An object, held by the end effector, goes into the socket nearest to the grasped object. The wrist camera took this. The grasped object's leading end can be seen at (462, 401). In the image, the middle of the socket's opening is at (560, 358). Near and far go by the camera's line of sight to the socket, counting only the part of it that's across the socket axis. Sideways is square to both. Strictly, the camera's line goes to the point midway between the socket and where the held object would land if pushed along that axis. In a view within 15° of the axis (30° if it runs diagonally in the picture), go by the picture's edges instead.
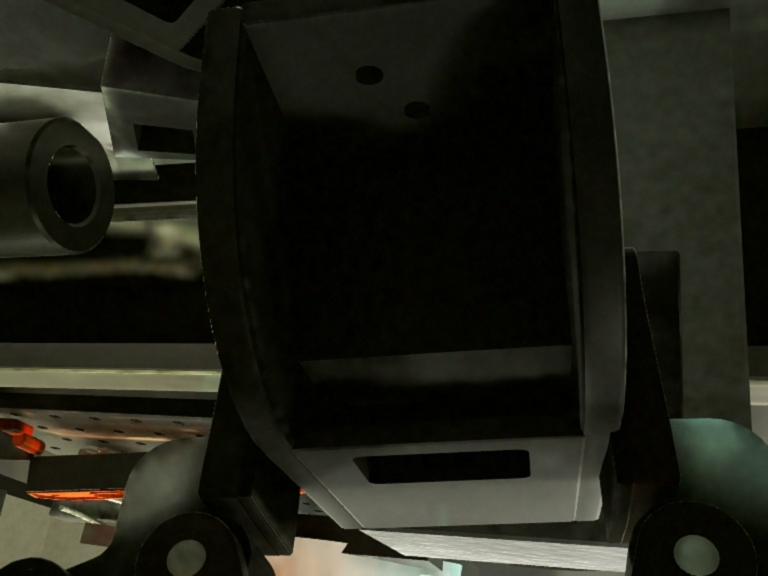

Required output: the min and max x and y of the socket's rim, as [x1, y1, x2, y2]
[438, 250, 685, 479]
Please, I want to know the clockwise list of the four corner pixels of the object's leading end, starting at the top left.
(345, 298), (575, 282), (600, 521), (341, 530)
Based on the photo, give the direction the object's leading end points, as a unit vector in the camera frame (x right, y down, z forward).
[0.16, 0.43, 0.89]
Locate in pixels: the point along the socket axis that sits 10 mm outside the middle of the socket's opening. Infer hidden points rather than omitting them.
(555, 340)
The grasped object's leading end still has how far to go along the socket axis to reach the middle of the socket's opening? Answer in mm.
20.7 mm
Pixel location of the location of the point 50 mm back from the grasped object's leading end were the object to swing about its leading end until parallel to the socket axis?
(387, 293)
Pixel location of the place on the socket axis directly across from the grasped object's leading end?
(548, 320)
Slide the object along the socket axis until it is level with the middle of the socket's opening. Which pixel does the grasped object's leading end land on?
(483, 431)
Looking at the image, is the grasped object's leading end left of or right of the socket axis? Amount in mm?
left, 20.8 mm
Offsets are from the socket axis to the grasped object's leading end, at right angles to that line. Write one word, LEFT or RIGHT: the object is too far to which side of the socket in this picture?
LEFT
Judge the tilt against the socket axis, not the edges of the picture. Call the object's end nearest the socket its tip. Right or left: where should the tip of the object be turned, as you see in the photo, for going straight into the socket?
right
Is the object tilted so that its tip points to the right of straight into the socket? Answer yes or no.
no
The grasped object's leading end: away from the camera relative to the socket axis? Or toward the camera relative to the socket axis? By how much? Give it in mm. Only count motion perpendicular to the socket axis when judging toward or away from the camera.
toward, 7.2 mm
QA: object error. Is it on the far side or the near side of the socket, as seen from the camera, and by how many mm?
Near side, 7.2 mm
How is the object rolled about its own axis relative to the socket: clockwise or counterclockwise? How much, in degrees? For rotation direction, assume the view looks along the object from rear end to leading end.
counterclockwise, 7°
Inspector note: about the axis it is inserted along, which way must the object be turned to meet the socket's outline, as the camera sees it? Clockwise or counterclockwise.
clockwise
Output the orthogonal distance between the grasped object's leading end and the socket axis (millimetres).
22.0 mm
